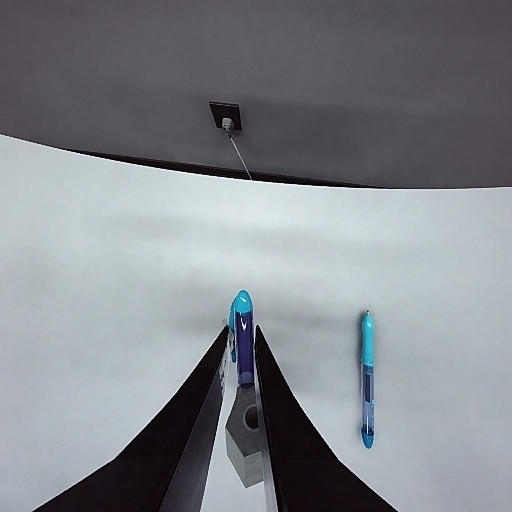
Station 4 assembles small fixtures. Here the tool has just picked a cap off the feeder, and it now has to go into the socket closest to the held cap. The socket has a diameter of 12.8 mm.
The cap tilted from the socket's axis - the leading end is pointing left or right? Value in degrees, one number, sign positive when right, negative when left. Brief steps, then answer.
Leading end at (246, 379)
50 mm back along its center line: (244, 316)
If it were straight, that would be at (244, 312)
The difference has a component of 0.1 px right
At about 1.68 px/mm, that's 0.1 / 1.68 = 0.1 mm
Its rear end leans asin(0.1 / 50) = 0° that way
Final answer: 0
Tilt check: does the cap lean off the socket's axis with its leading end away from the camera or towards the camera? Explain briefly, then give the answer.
If it were straight, the cap would be seen about 40° from end-on
It's seen about 35° from end-on
Its rear end leans 40 - 35 = 5° towards the camera, so its leading end points away from the camera
Final answer: Away
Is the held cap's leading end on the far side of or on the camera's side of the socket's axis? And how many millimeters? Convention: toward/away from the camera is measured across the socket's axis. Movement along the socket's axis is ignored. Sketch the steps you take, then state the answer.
Leading end at (246, 379), socket at (254, 416)
Gap along the axis ≈ 30.9 mm
Pushed straight in, it lands at (247, 414)
Its miss has a component of 3.1 px away from the camera
Scale that way ≈ 1.7 px/mm
Offset = 3.1 / 1.7 = 1.8 mm
Final answer: 1.8 mm to the far side
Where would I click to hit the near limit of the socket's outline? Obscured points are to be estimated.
(254, 428)
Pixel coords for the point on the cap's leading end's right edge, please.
(255, 378)
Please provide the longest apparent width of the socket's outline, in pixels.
22
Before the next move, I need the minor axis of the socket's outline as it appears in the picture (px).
18
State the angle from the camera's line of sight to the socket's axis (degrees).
32
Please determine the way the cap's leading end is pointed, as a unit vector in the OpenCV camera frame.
[0.01, 0.96, 0.28]
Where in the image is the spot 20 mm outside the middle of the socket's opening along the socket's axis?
(253, 394)
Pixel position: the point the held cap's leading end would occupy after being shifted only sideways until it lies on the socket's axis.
(253, 381)
